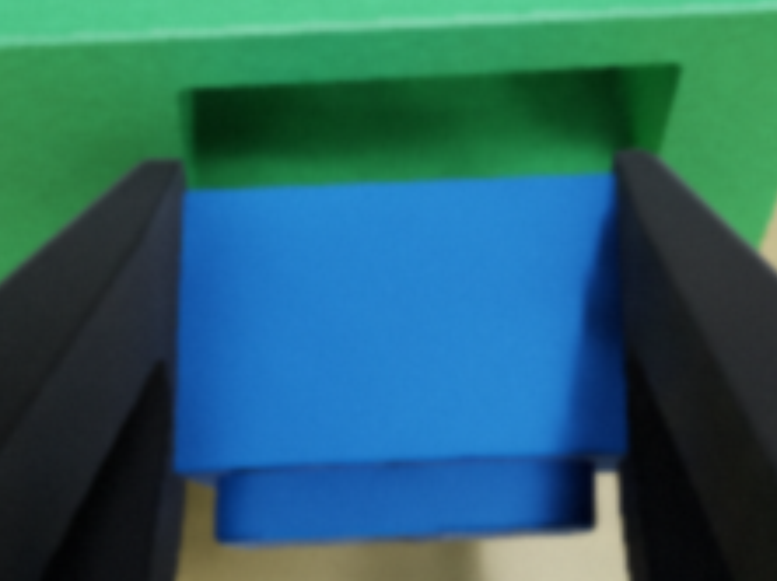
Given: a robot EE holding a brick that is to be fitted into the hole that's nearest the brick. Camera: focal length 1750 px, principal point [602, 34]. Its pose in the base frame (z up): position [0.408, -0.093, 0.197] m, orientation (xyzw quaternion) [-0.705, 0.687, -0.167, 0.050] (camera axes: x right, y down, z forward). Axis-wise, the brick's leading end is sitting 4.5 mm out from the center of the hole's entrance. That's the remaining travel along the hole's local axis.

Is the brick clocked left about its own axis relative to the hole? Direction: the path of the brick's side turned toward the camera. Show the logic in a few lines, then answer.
Across its leading end, its midline runs from [196, 215] to [618, 198]
Matched to the hole, that would run from [191, 207] to [616, 205]
So it's rolled about 9° left
Answer: yes
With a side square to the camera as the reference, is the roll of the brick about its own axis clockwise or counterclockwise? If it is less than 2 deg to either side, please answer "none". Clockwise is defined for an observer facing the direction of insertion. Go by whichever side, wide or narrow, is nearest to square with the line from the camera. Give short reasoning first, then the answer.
Across its leading end, its midline runs from [196, 215] to [618, 198]
Square to the camera, that would run from [192, 210] to [617, 203]
So it's rolled about 6° counterclockwise
Answer: counterclockwise
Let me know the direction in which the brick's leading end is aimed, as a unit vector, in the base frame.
[1.00, 0.04, -0.03]
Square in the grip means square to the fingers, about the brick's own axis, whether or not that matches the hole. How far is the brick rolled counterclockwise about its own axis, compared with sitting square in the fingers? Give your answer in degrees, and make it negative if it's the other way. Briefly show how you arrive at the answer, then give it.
Across its leading end, its midline runs from [196, 215] to [618, 198]
Square in the fingers, that would run from [192, 211] to [618, 202]
So it's rolled about 5° counterclockwise
Answer: 5
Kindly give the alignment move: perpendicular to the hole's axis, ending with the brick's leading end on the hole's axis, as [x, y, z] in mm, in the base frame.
[0.3, -2.1, 0.2]
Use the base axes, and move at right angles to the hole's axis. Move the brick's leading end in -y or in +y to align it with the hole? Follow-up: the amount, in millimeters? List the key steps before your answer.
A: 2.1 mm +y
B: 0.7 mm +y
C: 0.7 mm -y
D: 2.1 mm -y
Move right ≈ 2.1 mm, along [0.13, -0.99, 0.09]
Move away from the camera ≈ 0.0 mm, along [-0.32, -0.13, -0.94]
y: 2.1 × -0.99 + 0.0 × -0.13 = -2.1 mm
Answer: D
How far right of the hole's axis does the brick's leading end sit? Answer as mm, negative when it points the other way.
-2.1
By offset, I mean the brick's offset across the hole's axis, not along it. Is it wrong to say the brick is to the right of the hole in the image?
Yes
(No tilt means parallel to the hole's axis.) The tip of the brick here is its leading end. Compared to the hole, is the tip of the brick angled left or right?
Right.
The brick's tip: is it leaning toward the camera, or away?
toward
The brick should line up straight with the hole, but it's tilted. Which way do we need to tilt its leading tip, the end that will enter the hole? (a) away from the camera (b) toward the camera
a
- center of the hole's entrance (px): [430, 152]
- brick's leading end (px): [407, 206]
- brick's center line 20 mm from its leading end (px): [409, 482]
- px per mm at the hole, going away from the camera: 7.1
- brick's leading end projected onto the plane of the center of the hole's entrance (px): [402, 156]
